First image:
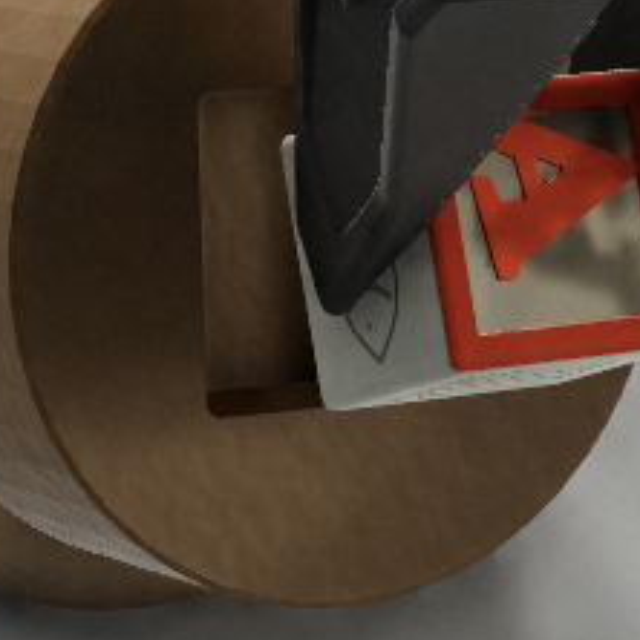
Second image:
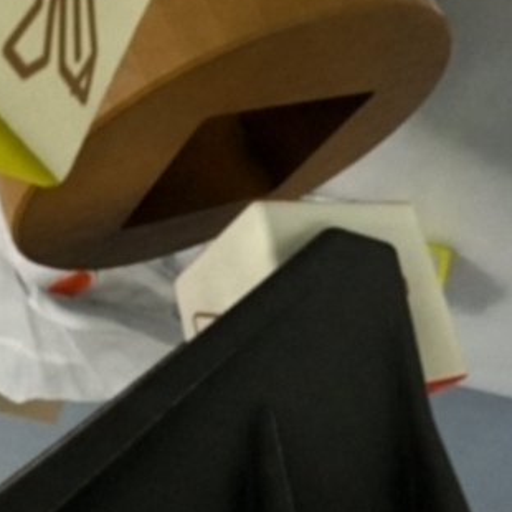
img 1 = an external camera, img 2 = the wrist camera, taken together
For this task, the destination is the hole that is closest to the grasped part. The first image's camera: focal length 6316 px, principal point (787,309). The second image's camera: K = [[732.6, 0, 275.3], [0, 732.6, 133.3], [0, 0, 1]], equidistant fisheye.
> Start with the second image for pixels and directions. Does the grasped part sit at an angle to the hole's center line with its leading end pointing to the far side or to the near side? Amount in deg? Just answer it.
9° to the far side
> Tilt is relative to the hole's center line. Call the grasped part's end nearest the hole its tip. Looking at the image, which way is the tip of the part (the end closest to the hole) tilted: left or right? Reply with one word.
right
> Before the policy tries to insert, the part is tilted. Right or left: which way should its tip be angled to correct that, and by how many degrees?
Left, 11 degrees
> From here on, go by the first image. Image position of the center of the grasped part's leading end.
(419,262)
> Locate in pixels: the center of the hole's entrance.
(346,243)
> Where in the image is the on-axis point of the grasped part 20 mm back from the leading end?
(507,234)
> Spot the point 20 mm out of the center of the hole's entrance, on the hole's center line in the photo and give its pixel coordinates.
(436,262)
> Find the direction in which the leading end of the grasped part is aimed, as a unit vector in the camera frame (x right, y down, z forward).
[-0.52, 0.14, 0.84]
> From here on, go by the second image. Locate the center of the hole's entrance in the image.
(245,162)
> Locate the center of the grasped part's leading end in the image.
(290,240)
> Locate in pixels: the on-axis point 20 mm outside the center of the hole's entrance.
(299,266)
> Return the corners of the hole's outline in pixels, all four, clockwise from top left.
(203,117), (378,90), (274,192), (117,231)
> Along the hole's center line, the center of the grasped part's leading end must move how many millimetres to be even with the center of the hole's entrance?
15.6 mm
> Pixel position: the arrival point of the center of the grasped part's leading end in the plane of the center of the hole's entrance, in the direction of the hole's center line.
(248,160)
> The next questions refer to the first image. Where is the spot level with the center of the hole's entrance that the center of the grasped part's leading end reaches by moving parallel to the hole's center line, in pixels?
(349,247)
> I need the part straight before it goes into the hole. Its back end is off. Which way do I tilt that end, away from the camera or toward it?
Away from the camera.
